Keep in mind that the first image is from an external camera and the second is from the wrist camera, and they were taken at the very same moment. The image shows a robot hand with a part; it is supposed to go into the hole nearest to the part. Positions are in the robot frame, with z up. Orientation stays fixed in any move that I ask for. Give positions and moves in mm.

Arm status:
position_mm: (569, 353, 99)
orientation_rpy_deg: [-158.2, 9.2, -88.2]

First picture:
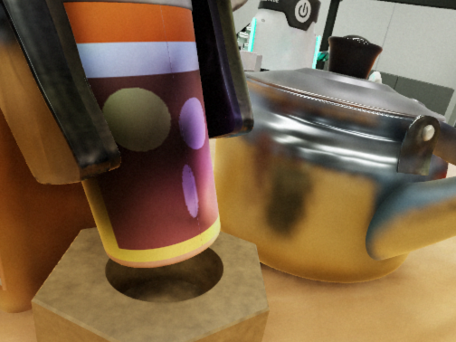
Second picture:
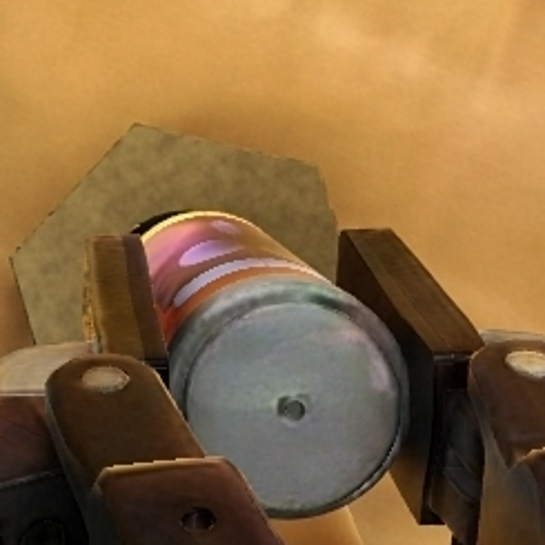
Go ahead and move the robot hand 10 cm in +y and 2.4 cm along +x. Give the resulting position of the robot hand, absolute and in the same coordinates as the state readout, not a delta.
(593, 453, 99)

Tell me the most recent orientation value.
[-158.2, 9.2, -88.2]
